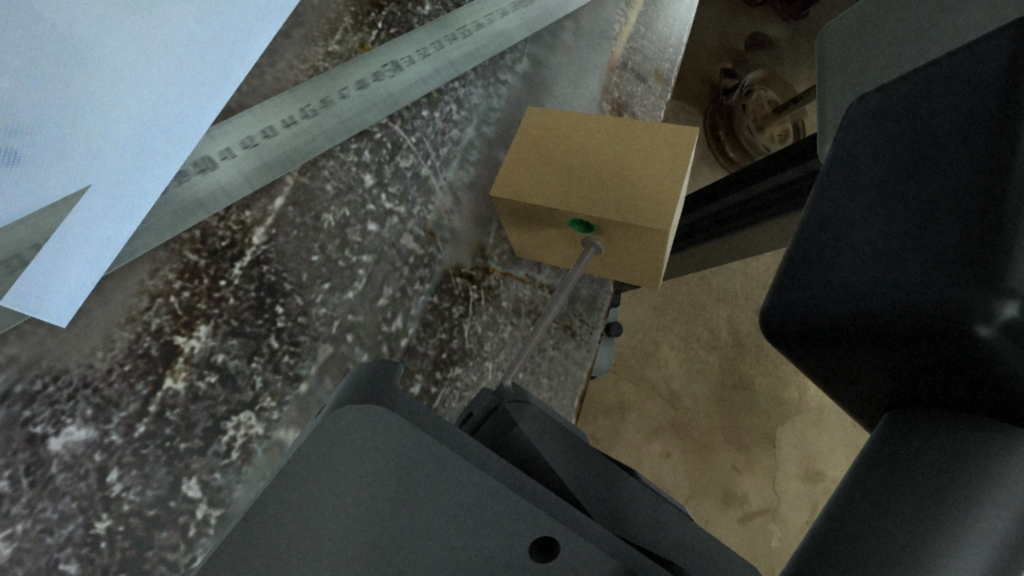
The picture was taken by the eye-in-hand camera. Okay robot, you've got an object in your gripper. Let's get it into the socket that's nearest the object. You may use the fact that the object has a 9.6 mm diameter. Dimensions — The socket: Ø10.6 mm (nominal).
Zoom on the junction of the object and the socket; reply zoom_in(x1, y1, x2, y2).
zoom_in(510, 190, 650, 330)
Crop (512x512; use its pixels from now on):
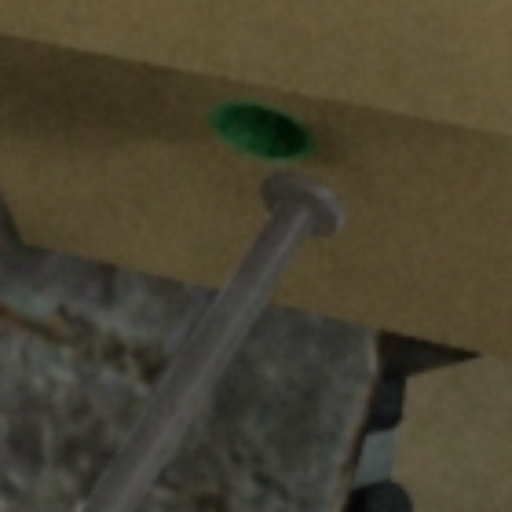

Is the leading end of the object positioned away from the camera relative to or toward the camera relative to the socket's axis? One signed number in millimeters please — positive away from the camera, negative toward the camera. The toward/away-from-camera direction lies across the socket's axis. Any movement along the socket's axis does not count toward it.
-3.4

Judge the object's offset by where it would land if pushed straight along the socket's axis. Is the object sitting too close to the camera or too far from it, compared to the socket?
Too close

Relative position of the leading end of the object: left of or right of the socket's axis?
Right

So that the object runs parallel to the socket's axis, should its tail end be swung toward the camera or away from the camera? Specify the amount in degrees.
Away, 1°

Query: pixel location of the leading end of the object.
(309, 191)

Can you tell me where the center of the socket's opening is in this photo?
(261, 131)

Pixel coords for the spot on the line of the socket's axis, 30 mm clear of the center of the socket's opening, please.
(177, 367)

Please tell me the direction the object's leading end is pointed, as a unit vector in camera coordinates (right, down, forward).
[0.53, -0.79, 0.31]

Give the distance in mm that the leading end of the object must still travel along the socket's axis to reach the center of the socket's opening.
7.0 mm

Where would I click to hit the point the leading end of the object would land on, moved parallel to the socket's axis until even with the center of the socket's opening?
(328, 138)
